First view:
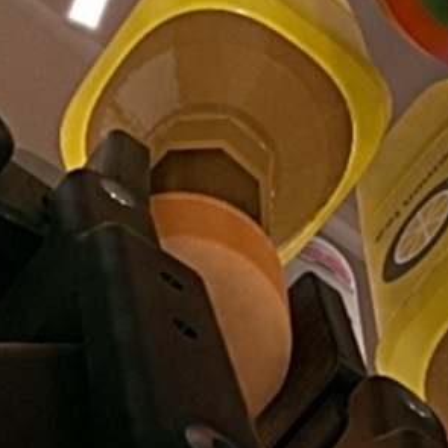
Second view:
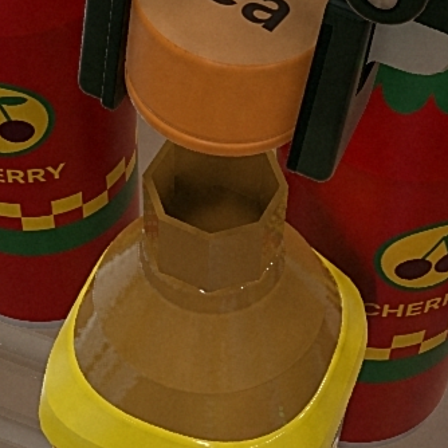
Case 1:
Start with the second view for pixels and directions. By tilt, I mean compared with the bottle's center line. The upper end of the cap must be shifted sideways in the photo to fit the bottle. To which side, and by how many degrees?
Left, 4°

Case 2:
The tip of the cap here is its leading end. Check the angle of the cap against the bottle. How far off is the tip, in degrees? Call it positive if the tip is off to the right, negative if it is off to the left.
-4°

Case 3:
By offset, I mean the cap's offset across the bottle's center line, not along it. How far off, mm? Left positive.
-0.6 mm

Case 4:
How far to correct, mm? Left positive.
0.6 mm

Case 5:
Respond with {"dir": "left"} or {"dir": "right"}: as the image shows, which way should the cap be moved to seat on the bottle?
{"dir": "left"}

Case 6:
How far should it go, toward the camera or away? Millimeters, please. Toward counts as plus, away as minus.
-3.7 mm

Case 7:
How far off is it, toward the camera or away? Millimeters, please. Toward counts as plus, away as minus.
+3.7 mm

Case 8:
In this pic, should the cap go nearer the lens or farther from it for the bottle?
Farther
